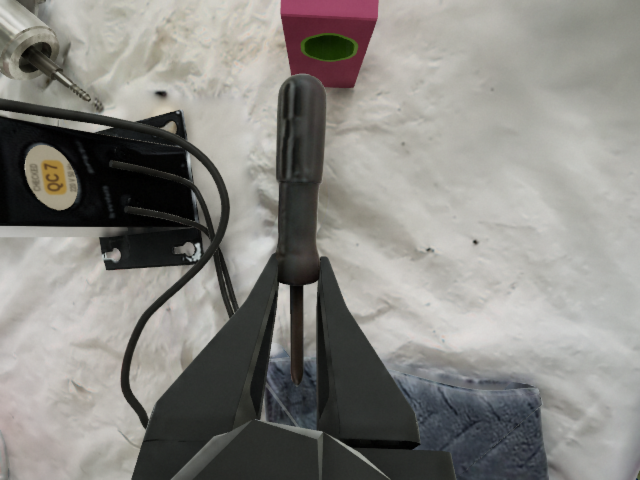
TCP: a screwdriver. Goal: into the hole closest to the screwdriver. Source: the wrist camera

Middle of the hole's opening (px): (329, 48)
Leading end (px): (303, 77)
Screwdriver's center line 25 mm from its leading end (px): (301, 141)
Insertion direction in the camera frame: [0.04, -0.99, -0.11]
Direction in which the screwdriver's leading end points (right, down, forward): [0.04, -0.99, -0.14]
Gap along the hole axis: 17 mm
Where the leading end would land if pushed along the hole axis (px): (304, 31)
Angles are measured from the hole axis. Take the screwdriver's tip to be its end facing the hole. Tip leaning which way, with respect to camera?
Toward the camera.
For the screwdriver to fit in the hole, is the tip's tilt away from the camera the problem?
No
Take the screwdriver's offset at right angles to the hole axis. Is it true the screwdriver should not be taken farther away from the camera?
No
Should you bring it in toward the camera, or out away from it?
Out away from it
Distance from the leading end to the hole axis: 17 mm
